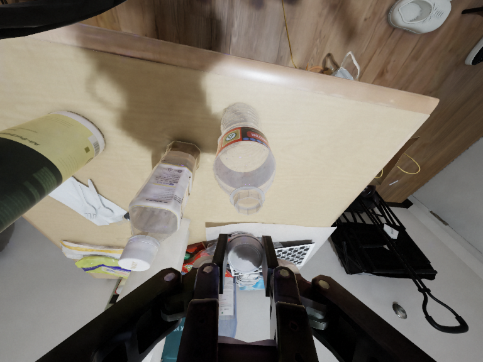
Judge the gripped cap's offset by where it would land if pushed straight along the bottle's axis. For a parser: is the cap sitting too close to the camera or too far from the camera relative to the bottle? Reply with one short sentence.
It is too far from the camera.
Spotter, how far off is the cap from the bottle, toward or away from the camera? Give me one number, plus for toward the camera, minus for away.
-19.4 mm
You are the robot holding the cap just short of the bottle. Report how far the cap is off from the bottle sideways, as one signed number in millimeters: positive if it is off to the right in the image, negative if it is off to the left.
-5.5 mm
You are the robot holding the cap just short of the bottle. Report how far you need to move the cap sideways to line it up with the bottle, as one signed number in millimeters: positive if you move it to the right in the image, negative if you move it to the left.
+5.5 mm
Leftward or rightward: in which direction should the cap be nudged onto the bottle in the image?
Rightward
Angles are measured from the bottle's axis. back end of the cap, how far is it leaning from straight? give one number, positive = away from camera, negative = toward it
-32°
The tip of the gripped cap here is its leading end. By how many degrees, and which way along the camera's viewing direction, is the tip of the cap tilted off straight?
32° away from the camera
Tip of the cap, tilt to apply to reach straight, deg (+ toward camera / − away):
32°
